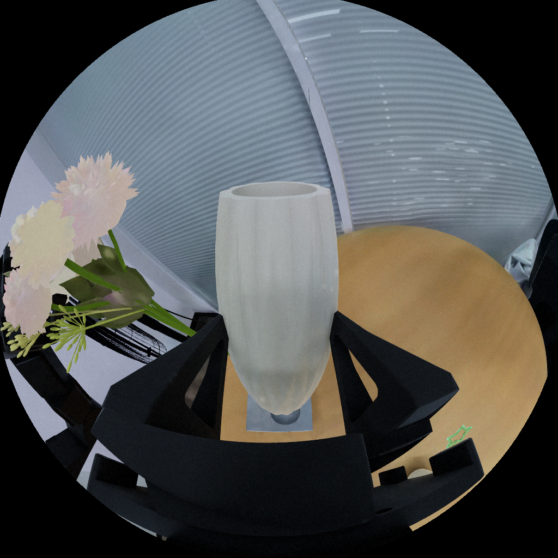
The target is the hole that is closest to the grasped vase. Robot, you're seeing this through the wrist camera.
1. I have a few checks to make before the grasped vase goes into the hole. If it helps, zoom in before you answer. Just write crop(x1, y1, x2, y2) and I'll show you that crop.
crop(140, 180, 440, 480)
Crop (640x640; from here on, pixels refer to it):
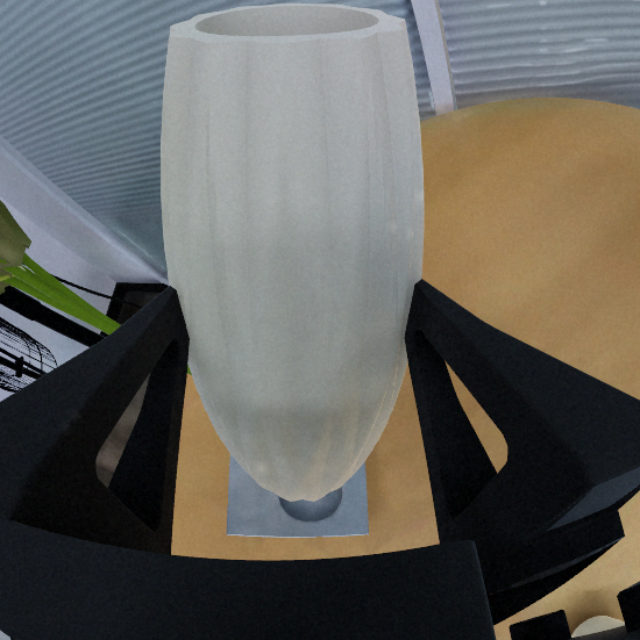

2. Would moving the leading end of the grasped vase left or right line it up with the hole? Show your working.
Leading end at (302, 461), hole at (310, 489)
Gap along the axis ≈ 177.8 mm
Pushed straight in, it lands at (305, 489)
Its miss has a component of 4.7 px left
Scale that way ≈ 1.07 px/mm
Offset = 4.7 / 1.07 = 4.4 mm
So: right

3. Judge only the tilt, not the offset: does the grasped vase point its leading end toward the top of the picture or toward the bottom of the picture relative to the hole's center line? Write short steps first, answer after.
Leading end at (302, 461)
50 mm back along its center line: (300, 424)
If it were straight, that would be at (300, 443)
The difference has a component of 19.5 px toward the top of the picture
At about 2.07 px/mm, that's 19.5 / 2.07 = 9.4 mm
Its rear end leans asin(9.4 / 50) = 11° that way, so its leading end points toward the bottom of the picture
So: down

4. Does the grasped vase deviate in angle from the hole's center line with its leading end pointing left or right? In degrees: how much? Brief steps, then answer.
Leading end at (302, 461)
50 mm back along its center line: (300, 424)
If it were straight, that would be at (300, 443)
The difference has a component of 0.7 px right
At about 2.23 px/mm, that's 0.7 / 2.23 = 0.3 mm
Its rear end leans asin(0.3 / 50) = 0° that way
So: 0°

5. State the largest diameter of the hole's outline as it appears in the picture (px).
70 px

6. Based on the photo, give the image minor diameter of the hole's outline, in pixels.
64 px

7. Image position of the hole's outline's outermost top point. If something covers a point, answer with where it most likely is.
(309, 457)

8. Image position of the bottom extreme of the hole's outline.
(310, 522)

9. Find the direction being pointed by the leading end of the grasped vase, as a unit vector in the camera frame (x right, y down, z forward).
[0.02, 0.81, 0.58]

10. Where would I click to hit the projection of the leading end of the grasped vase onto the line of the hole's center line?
(310, 460)
